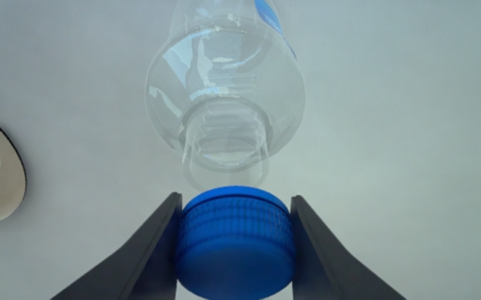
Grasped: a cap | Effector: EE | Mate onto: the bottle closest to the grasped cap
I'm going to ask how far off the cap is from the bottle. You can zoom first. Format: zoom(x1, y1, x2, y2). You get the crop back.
zoom(120, 50, 330, 260)
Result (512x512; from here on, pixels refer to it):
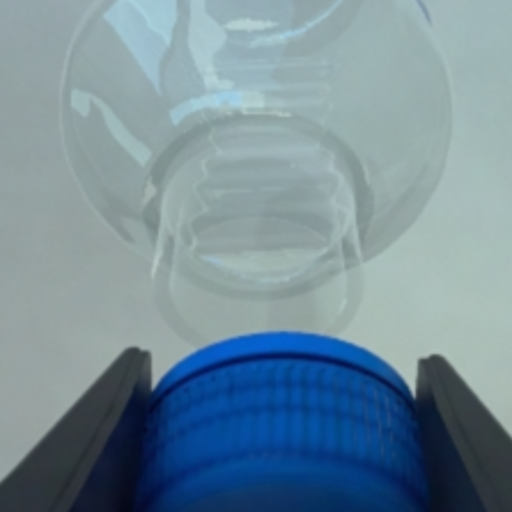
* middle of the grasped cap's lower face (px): (281, 423)
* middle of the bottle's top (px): (258, 290)
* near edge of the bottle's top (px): (256, 202)
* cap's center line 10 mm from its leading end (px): (282, 498)
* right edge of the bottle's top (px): (365, 288)
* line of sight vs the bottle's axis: 41.1°
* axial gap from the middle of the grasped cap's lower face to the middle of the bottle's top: 13.6 mm
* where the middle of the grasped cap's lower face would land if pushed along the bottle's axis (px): (279, 342)

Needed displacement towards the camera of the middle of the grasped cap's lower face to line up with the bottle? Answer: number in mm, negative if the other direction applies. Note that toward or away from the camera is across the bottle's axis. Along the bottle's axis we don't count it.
9.2

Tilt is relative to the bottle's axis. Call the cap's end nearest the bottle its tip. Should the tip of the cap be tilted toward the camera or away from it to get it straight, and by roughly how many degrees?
Away from the camera, 2.6°
